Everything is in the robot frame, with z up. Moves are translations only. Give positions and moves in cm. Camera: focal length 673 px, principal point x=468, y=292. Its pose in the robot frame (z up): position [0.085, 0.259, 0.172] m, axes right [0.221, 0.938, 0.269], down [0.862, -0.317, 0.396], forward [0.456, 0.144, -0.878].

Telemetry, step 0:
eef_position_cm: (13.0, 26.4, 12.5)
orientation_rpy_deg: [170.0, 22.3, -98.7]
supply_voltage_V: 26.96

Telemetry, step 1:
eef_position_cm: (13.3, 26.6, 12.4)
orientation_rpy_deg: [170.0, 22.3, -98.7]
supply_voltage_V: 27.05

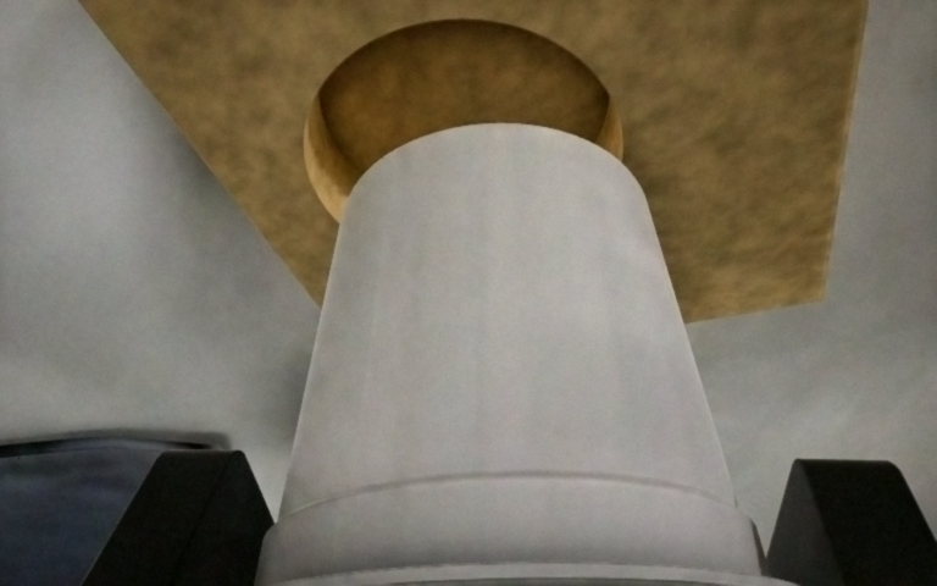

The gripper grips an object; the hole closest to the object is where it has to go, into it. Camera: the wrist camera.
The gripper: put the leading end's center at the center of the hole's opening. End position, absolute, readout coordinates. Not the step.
(12.9, 26.7, 10.8)
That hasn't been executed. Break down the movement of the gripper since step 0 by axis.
(0.3, 0.2, -0.1)
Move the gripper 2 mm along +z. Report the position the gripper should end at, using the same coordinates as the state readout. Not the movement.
(13.3, 26.6, 12.6)
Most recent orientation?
[170.0, 22.3, -98.7]
